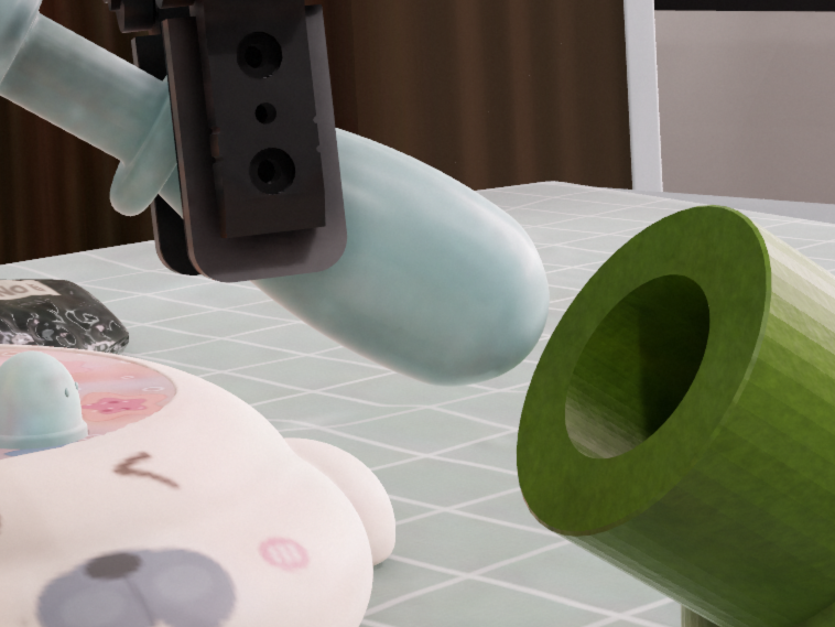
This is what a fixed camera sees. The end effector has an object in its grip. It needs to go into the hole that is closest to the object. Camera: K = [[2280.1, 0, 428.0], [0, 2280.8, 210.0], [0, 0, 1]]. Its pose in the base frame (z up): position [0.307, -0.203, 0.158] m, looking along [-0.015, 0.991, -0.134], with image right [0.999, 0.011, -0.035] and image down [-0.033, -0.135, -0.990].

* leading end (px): (536,337)
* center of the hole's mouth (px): (635,365)
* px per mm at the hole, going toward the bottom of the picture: 6.0
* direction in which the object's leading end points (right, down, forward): [0.86, 0.47, 0.21]
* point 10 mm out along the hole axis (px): (591,337)
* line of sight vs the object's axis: 74°
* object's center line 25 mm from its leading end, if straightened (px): (410,260)
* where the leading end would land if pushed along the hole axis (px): (675,422)
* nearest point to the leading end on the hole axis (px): (501,282)

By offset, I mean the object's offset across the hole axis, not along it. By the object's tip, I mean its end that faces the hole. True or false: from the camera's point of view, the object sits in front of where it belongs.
True

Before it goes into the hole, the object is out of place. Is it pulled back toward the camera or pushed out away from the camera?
Pulled back

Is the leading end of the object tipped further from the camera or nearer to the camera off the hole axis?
nearer

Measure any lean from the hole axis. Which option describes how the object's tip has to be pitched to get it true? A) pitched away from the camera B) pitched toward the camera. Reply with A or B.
A

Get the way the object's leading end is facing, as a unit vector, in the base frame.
[0.84, 0.16, -0.52]

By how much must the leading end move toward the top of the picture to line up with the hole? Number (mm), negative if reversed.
4.6

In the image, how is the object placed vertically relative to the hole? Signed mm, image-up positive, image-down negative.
-4.6 mm

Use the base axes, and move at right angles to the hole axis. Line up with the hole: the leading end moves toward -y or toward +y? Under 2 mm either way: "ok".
+y
